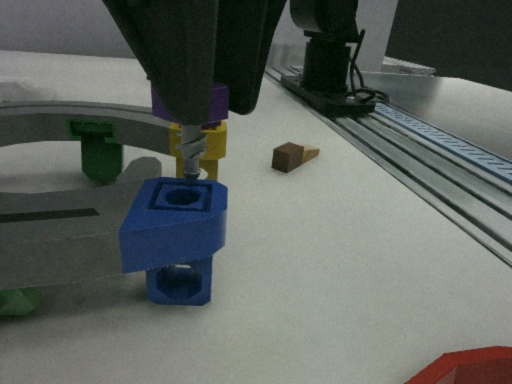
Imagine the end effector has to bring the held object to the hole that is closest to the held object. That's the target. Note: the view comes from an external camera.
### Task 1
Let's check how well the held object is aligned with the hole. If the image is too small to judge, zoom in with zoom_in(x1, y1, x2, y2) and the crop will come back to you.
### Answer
zoom_in(120, 130, 230, 240)
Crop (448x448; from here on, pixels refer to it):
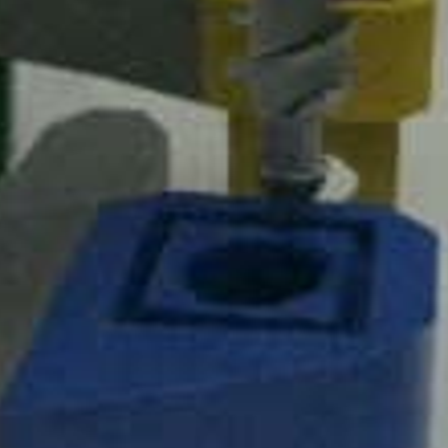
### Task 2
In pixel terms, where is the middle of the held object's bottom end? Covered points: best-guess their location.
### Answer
x=292, y=193
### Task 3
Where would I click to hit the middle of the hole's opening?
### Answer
x=252, y=265
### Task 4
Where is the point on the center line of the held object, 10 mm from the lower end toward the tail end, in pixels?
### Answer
x=291, y=90
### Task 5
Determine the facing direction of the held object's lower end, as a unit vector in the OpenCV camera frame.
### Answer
[-0.07, 0.90, 0.43]
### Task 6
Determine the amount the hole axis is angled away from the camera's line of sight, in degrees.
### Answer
61
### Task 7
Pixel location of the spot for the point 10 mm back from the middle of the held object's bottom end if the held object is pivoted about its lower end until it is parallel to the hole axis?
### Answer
x=292, y=92
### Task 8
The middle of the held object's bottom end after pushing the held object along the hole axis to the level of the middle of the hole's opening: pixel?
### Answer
x=292, y=209
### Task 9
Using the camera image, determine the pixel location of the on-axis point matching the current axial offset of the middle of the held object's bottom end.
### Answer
x=251, y=248
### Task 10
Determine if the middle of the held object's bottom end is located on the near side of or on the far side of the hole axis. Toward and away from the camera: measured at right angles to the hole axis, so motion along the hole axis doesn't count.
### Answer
Far side
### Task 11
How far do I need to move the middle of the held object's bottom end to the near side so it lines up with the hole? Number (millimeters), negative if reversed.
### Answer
10.8
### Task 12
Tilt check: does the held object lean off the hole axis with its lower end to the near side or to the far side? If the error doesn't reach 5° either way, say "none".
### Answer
none
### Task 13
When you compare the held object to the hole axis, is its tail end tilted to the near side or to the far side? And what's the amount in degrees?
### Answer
2° to the far side
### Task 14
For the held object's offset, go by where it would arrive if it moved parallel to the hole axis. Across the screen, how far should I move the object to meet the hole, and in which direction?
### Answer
3.5 mm to the left
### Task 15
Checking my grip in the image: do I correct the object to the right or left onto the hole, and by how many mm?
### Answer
Left, 3.5 mm
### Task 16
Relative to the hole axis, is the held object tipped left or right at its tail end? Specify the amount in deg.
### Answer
1° left
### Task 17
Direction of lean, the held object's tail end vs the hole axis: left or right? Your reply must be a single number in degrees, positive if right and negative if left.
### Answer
-1
